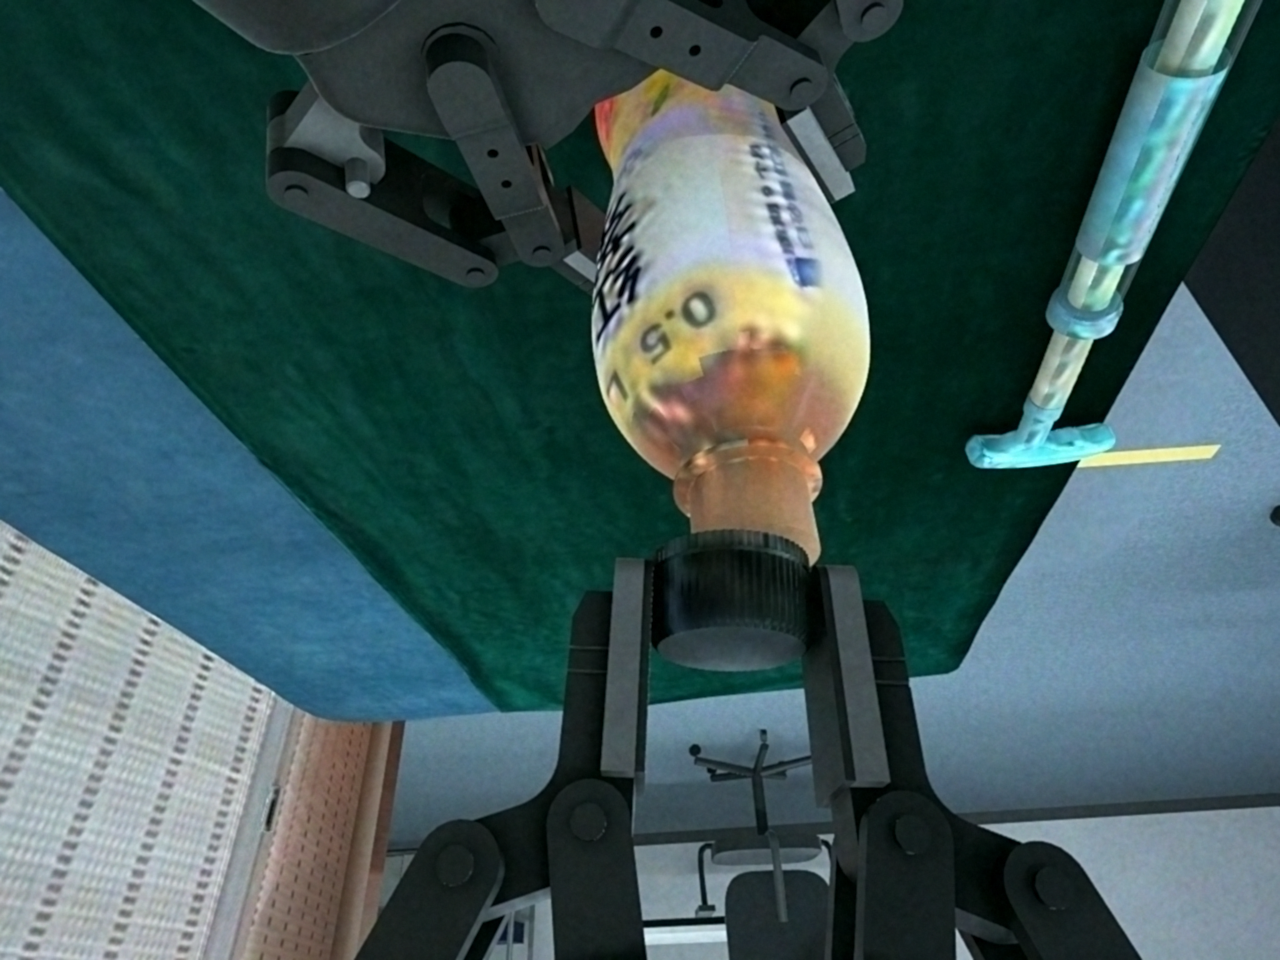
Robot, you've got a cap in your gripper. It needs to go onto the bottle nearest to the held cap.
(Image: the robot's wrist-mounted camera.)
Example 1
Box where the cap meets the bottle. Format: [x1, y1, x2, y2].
[530, 450, 880, 800]
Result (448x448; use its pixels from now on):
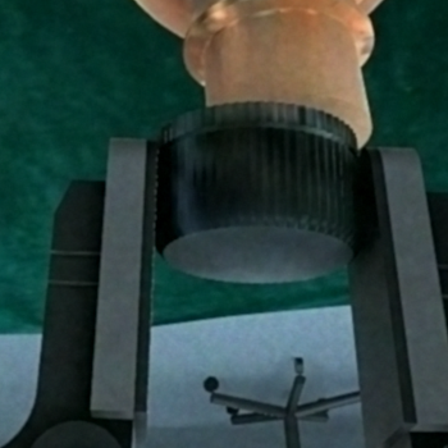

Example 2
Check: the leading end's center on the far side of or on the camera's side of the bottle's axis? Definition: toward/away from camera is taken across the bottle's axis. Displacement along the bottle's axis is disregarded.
camera's side

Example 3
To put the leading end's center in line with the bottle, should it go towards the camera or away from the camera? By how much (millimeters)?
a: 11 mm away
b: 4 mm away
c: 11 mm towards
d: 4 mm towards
b

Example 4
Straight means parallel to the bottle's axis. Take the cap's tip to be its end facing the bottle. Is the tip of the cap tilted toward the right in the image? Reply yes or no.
yes

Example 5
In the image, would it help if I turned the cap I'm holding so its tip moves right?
No

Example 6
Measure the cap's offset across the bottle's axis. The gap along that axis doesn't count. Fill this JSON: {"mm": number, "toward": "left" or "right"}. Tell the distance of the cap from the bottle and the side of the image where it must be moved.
{"mm": 5, "toward": "right"}

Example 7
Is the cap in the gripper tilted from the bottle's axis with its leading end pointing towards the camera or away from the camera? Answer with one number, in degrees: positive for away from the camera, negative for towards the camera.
-4

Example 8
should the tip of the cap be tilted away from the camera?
yes
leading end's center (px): (254, 145)
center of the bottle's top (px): (290, 137)
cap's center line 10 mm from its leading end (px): (256, 209)
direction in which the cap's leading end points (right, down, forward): [0.04, -0.87, 0.50]
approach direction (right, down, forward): [-0.03, -0.82, 0.57]
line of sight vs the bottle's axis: 62°
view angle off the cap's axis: 67°
